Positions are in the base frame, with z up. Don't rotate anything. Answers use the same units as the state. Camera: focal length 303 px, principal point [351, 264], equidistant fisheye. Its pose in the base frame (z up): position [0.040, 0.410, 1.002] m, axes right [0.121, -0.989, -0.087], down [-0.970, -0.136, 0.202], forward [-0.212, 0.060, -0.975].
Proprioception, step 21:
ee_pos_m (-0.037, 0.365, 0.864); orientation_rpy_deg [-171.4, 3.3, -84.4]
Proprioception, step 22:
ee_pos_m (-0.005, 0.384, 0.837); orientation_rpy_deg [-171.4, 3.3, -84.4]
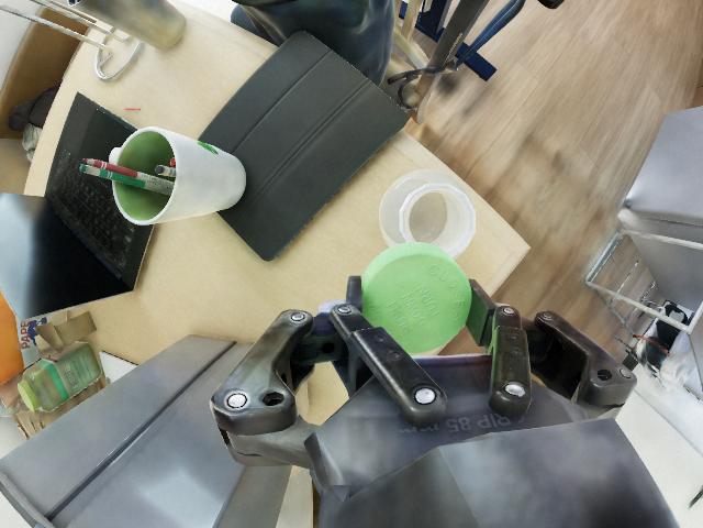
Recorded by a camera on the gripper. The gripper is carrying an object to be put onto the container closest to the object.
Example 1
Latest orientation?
[-171.4, 3.3, -84.4]
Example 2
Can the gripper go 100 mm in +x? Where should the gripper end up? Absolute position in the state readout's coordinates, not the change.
(0.095, 0.384, 0.837)
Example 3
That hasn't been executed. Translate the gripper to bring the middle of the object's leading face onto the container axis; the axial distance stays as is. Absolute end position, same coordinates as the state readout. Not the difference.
(0.035, 0.367, 0.837)
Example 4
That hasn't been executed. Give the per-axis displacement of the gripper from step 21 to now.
(0.032, 0.019, -0.027)
